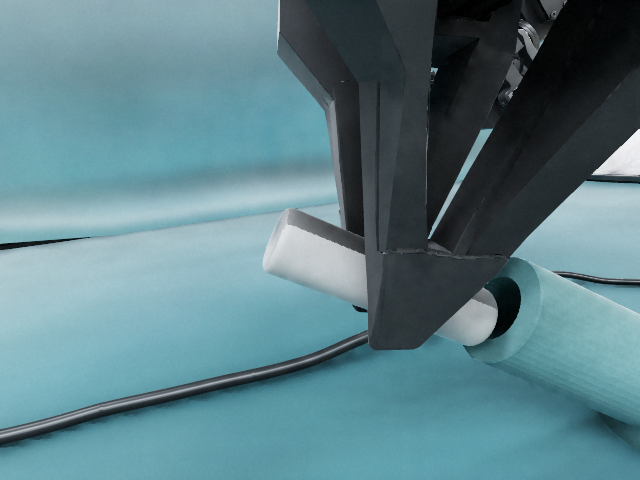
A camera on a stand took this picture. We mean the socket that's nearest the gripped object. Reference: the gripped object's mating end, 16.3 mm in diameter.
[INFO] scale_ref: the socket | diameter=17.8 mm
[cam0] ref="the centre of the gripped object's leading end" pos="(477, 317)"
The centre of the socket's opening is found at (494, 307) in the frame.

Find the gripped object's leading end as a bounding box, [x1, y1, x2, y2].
[456, 289, 501, 347]

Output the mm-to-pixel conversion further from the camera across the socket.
2.5

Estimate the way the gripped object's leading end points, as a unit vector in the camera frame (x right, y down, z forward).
[0.90, 0.37, 0.24]

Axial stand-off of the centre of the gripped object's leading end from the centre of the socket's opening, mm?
3 mm

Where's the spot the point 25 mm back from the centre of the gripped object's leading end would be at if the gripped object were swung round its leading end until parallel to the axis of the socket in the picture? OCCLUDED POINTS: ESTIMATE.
(395, 282)

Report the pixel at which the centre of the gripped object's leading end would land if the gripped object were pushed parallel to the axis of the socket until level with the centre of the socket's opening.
(486, 321)

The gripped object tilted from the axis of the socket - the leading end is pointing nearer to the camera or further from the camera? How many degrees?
5.6 deg further

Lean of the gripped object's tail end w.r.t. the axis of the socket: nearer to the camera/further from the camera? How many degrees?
5.6 deg nearer
